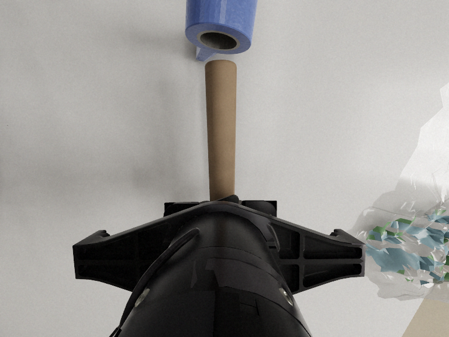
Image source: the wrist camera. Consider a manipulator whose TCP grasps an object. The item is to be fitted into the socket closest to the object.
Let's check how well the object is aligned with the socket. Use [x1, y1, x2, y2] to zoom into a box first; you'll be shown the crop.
[150, 0, 340, 190]
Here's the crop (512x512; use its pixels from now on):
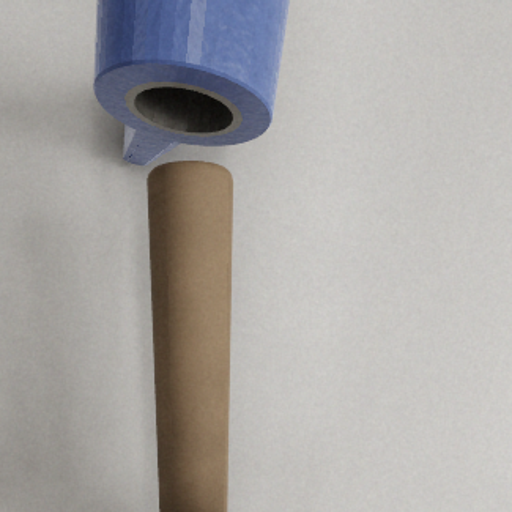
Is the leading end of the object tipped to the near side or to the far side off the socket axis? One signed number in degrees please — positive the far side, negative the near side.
-0.2
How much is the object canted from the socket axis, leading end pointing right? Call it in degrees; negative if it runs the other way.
-7.4
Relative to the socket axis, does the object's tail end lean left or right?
Right
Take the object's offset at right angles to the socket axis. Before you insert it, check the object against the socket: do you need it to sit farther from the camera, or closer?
Closer
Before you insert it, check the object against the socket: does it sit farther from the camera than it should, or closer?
Farther
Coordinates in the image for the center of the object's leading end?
(190, 171)
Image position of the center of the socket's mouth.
(184, 112)
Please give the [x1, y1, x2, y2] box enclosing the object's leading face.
[147, 157, 232, 182]
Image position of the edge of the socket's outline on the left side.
(134, 103)
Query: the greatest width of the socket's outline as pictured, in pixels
101 px
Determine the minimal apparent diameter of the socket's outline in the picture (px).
42 px
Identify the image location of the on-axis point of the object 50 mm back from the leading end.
(191, 344)
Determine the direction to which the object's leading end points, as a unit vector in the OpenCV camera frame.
[0.00, -0.95, -0.32]
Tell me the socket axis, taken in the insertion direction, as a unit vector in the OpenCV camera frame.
[0.12, -0.94, -0.31]
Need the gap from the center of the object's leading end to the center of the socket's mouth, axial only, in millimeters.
11 mm
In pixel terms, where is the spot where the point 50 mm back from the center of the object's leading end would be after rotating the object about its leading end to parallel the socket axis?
(172, 343)
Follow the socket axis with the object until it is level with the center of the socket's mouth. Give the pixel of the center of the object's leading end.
(194, 125)
